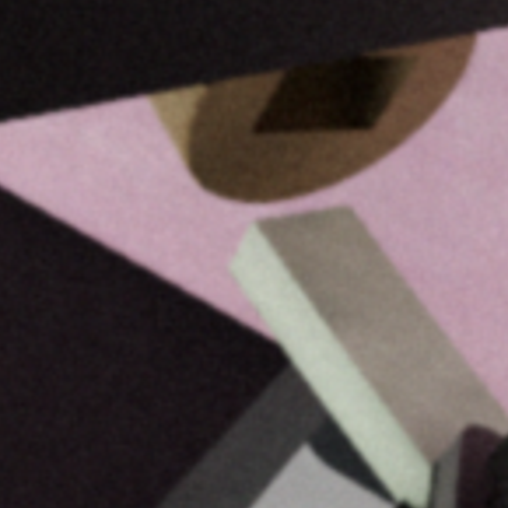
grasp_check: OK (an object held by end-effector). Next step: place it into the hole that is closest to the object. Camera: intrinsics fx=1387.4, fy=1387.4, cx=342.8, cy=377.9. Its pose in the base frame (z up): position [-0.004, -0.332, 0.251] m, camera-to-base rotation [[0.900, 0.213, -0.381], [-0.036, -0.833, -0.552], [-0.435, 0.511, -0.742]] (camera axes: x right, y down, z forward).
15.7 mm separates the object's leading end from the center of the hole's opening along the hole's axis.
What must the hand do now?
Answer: Swing the object's rear end 7° left, pivoting on its leading end. Shift the object 0.0167 m right. Then guide it straight in.
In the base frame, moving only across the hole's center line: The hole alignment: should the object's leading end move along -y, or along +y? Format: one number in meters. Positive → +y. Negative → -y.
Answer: 0.0077
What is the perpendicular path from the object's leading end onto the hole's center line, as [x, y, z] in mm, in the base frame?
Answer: [11.4, 7.7, -9.6]
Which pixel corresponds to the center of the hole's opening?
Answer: [336, 94]
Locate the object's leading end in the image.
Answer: [289, 236]
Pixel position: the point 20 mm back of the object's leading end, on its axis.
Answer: [367, 335]
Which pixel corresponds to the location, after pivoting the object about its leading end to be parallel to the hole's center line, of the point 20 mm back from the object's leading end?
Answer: [354, 345]
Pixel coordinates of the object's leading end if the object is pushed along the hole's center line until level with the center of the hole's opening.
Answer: [242, 156]
